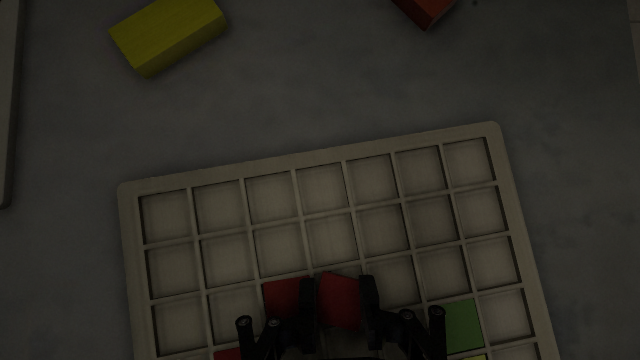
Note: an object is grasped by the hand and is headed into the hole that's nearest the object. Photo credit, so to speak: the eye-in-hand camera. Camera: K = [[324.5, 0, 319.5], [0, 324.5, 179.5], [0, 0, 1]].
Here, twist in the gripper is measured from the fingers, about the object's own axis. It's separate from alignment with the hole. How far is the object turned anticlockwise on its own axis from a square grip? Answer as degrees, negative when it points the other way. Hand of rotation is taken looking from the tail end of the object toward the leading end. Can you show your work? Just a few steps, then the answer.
Across its leading end, its midline runs from (316, 293) to (363, 305)
Square in the fingers, that would run from (316, 301) to (364, 298)
So it's rolled about 17° clockwise
Final answer: -17
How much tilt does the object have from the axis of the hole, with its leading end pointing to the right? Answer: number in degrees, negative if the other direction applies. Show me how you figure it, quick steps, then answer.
Leading end at (340, 299)
10 mm back along its center line: (341, 306)
If it were straight, that would be at (342, 304)
The difference has a component of 1.0 px to the left
At about 1.98 px/mm, that's 1.0 / 1.98 = 0.5 mm
Its tail end leans asin(0.5 / 10) = 3° that way, so its leading end points to the right
Final answer: 3
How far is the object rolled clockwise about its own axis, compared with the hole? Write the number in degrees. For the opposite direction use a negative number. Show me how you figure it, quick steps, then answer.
Across its leading end, its midline runs from (316, 293) to (363, 305)
Matched to the hole, that would run from (316, 304) to (363, 295)
So it's rolled about 25° clockwise
Final answer: 25
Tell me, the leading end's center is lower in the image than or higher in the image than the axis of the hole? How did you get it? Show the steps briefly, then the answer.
Leading end at (340, 299), hole at (342, 293)
Gap along the axis ≈ 3.4 mm
Pushed straight in, it lands at (339, 298)
Its miss has a component of 4.3 px toward the bottom of the picture
Scale that way ≈ 1.9 px/mm
Offset = 4.3 / 1.9 = 2.3 mm
Final answer: Lower
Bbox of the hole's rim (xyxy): [313, 264, 370, 324]
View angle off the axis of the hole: 14°
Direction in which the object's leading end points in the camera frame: [0.00, 0.04, 1.00]
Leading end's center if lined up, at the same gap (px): (342, 295)
